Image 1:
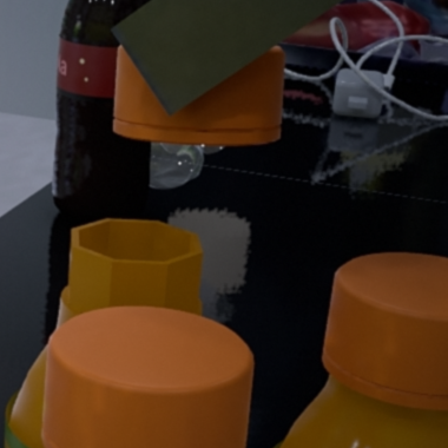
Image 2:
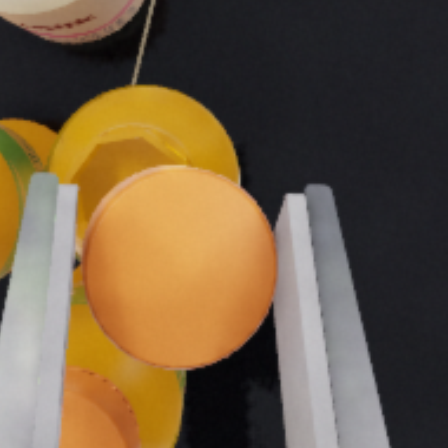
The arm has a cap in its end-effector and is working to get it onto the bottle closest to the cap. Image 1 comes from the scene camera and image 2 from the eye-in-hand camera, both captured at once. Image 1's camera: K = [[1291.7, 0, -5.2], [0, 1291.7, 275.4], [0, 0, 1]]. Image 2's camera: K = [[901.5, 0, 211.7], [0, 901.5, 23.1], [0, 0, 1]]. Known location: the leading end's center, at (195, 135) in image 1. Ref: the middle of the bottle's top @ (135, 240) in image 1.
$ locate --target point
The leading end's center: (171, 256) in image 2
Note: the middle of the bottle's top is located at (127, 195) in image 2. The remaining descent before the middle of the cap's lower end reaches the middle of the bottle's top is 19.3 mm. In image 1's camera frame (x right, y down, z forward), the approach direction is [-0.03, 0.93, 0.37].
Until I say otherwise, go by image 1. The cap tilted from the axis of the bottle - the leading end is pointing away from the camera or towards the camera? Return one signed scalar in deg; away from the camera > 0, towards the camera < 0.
-8

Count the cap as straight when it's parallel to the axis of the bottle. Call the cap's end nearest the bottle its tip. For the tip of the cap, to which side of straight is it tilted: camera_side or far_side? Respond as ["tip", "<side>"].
["tip", "camera_side"]

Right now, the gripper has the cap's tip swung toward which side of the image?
Right

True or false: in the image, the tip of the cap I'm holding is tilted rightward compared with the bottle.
True

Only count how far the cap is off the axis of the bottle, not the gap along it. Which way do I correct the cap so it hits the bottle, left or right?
left

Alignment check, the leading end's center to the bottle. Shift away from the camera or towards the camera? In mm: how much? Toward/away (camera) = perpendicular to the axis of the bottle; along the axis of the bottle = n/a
towards, 9 mm

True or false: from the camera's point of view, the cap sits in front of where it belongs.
False
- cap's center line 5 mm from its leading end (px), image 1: (197, 110)
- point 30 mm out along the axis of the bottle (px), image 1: (147, 89)
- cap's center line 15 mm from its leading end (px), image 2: (180, 265)
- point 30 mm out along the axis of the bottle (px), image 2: (110, 208)
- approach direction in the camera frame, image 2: [0.00, 0.11, 0.99]
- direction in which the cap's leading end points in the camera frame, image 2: [-0.14, 0.15, 0.98]
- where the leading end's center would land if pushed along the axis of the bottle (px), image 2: (176, 242)
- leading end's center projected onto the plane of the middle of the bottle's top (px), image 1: (187, 228)
